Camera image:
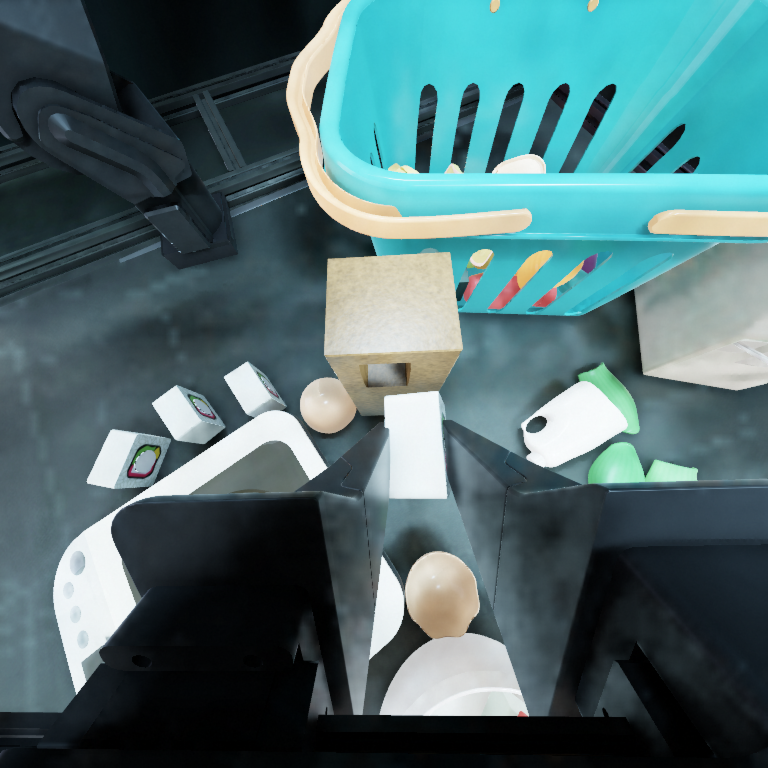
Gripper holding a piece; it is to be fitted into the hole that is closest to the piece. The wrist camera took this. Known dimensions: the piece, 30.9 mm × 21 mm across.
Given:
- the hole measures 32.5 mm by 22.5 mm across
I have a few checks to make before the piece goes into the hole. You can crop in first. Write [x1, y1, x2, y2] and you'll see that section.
[240, 300, 510, 570]
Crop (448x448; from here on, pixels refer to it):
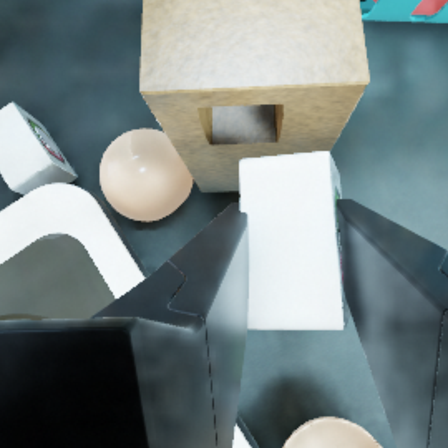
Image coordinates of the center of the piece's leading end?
(294, 166)
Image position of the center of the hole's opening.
(242, 127)
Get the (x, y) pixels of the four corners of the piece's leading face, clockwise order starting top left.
(238, 157), (328, 148), (339, 173), (268, 179)
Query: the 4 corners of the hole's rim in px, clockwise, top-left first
(195, 107), (285, 103), (279, 142), (208, 145)
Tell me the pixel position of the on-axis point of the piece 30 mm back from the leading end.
(302, 292)
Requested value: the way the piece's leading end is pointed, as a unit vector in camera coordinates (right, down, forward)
[-0.03, -0.97, 0.26]
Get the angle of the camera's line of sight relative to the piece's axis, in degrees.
78.7°
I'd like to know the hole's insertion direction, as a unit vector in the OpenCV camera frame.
[-0.03, -0.95, 0.31]
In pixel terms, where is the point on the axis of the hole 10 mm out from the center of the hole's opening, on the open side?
(243, 161)
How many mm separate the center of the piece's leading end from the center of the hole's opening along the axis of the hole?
14.8 mm
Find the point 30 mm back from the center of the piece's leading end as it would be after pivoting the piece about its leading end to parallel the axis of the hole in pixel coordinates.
(303, 292)
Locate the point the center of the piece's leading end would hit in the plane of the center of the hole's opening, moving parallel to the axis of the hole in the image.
(290, 111)
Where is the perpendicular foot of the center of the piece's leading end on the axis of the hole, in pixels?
(244, 178)
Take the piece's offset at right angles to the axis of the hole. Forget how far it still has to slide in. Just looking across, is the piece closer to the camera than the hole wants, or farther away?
closer
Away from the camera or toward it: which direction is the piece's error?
Toward the camera.
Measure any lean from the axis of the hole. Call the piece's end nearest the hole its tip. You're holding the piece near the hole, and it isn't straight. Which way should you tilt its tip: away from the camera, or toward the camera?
away
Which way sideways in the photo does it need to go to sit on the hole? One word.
left
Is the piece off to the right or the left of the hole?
It's off to the right.
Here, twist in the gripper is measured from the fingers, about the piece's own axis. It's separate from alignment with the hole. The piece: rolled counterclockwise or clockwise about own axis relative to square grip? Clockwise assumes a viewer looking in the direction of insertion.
counterclockwise
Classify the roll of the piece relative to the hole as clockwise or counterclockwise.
counterclockwise
